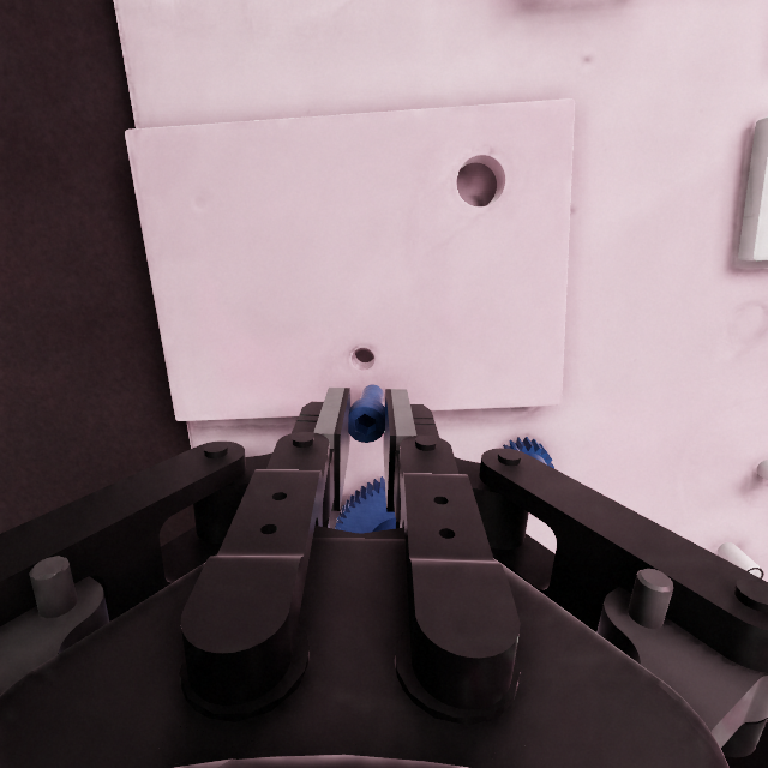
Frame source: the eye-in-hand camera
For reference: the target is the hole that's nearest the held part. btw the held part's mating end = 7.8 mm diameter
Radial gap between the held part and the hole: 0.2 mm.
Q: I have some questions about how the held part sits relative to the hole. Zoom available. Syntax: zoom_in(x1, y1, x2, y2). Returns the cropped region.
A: zoom_in(290, 330, 410, 450)
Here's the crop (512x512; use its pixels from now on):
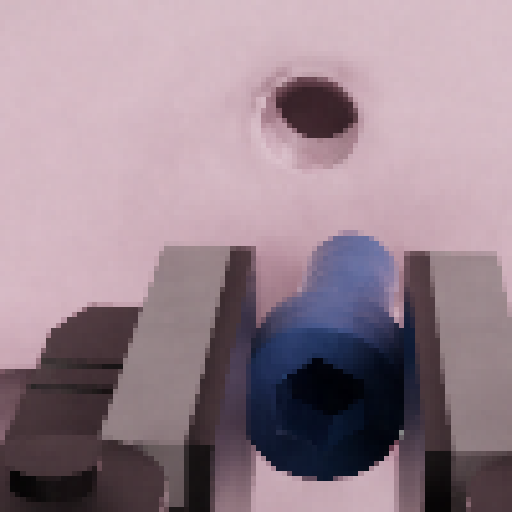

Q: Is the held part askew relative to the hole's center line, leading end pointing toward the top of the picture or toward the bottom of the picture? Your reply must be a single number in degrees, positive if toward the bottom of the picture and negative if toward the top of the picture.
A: -4

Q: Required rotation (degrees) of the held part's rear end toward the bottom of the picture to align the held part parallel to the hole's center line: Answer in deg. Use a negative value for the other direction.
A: -4

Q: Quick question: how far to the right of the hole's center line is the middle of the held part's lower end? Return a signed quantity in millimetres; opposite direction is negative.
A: 4

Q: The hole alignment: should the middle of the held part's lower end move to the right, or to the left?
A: left

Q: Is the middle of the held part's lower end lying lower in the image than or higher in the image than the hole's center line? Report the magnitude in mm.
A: 11 mm lower
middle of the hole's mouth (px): x=309, y=124
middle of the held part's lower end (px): x=352, y=274
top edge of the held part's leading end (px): x=351, y=230
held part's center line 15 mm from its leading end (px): x=336, y=343
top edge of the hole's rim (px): x=309, y=77
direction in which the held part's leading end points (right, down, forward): [0.06, -0.33, 0.94]

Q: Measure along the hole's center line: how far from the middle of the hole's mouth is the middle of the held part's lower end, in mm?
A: Hard to tell when looking along the axis: about 2 to 21 mm. A side view would help.
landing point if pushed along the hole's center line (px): x=358, y=240
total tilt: 4°
